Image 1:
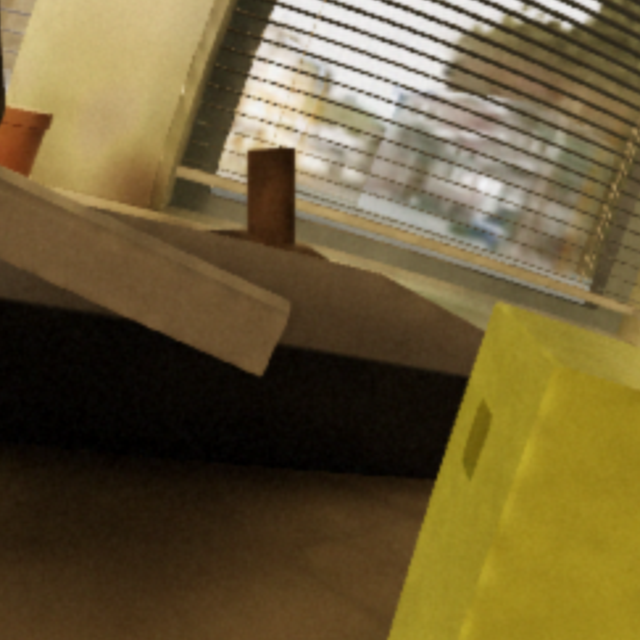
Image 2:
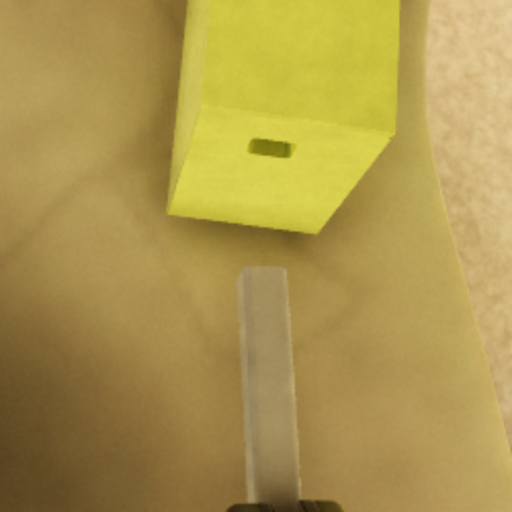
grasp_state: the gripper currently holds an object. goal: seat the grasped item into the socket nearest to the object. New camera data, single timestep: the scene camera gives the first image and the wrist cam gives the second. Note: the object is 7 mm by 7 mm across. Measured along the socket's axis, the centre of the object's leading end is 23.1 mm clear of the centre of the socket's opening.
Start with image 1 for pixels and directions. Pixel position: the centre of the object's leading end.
[275, 338]

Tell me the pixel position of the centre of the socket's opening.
[476, 438]

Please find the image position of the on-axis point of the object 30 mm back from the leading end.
[16, 218]

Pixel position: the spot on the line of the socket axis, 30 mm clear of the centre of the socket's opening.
[201, 363]

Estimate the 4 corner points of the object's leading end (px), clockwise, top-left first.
[290, 299], [289, 316], [260, 380], [262, 358]

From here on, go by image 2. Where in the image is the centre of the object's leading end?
[261, 275]

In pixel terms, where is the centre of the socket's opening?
[271, 148]

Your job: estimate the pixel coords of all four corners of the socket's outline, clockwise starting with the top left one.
[251, 137], [298, 143], [289, 159], [244, 153]

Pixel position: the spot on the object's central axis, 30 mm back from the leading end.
[272, 460]

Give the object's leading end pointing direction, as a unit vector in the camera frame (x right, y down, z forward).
[-0.01, -0.95, 0.30]

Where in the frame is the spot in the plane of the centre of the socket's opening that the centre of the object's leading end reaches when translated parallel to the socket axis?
[272, 138]

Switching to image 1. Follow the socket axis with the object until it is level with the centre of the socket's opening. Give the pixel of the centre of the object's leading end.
[488, 398]

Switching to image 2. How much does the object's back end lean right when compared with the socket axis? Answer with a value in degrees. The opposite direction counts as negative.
8.0

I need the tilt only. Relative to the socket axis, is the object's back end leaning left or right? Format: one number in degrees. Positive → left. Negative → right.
-8.0

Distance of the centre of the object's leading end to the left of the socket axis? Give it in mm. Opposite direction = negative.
-0.1

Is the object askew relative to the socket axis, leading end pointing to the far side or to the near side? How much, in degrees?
Far side, 9.1°

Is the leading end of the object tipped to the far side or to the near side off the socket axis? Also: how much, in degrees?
Far side, 9.1°

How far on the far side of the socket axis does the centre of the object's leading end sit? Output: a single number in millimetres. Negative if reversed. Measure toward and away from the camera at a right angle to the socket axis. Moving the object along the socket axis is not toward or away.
-4.5

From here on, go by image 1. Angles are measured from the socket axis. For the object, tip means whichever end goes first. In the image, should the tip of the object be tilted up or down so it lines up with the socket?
up

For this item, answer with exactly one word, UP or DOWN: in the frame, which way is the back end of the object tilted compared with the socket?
UP

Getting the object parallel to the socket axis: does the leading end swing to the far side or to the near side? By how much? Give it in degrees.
Near side, 9.1°

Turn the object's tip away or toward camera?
toward

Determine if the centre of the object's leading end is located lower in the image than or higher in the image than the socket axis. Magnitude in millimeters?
Higher, 4.4 mm

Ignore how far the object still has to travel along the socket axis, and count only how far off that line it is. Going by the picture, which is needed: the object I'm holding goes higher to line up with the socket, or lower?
lower
